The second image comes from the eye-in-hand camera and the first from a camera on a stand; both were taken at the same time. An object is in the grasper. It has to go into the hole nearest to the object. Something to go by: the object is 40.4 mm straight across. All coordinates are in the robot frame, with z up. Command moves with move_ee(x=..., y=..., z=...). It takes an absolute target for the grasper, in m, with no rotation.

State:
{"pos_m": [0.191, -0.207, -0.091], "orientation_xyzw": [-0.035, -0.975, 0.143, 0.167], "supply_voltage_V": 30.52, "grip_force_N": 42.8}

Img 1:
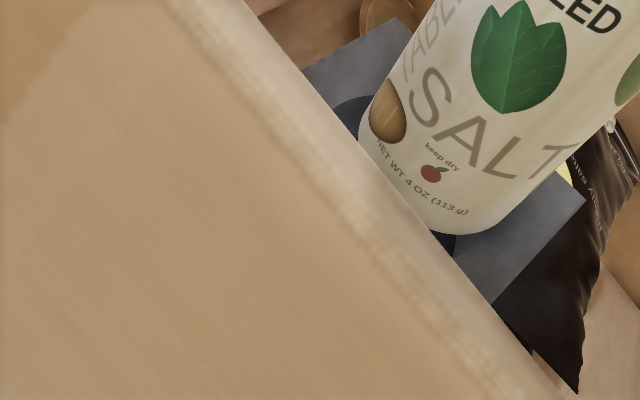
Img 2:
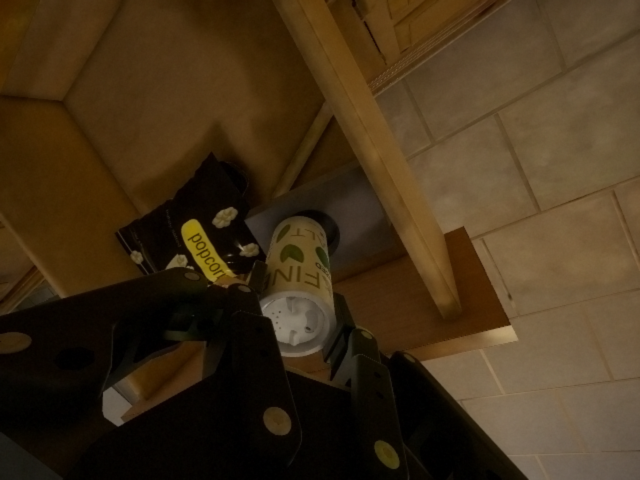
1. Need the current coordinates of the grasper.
[0.191, -0.207, -0.091]
